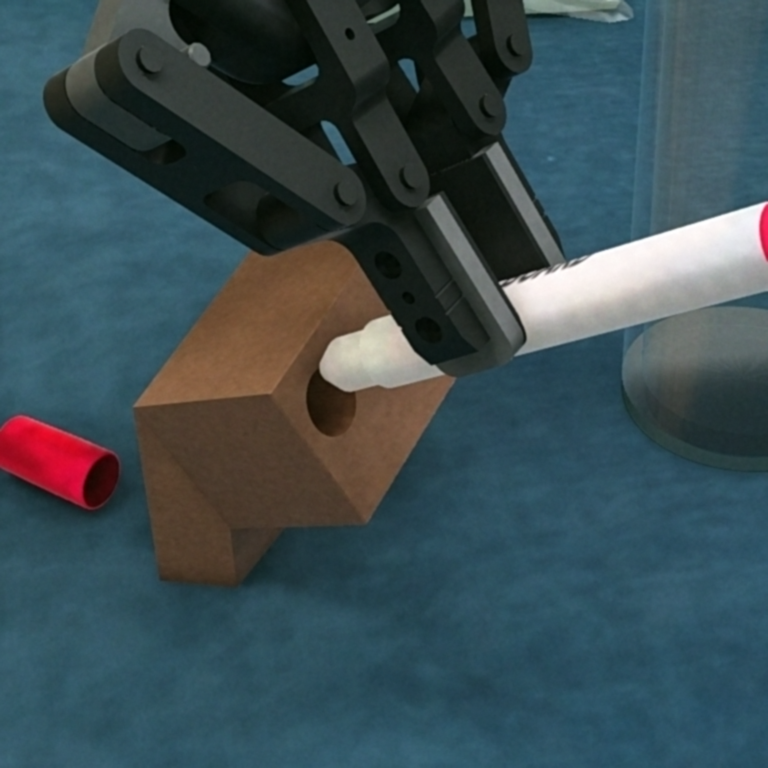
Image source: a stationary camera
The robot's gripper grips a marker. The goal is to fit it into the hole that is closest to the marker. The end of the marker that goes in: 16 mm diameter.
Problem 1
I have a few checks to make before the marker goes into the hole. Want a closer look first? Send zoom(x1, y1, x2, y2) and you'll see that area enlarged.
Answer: zoom(230, 230, 450, 450)
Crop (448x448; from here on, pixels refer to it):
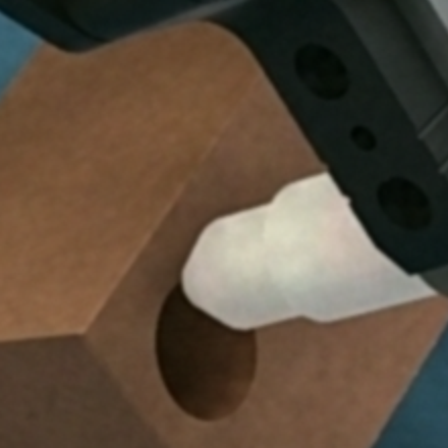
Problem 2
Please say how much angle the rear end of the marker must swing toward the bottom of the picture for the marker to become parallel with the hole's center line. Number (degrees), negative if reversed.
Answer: 7
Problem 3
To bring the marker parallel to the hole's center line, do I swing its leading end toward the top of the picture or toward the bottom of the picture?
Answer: Up
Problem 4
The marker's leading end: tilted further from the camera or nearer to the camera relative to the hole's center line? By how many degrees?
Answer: 3° further
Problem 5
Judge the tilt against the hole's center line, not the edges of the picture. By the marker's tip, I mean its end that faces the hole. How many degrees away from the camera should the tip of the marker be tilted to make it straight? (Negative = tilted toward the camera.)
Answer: -3°
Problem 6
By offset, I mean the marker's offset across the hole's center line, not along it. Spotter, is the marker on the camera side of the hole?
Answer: Yes
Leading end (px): (202, 282)
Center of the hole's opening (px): (206, 347)
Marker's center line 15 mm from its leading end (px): (290, 257)
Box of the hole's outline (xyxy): [154, 273, 257, 421]
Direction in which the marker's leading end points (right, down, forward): [-0.69, 0.18, 0.70]
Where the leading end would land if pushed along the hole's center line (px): (194, 283)
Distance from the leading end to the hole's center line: 7.6 mm
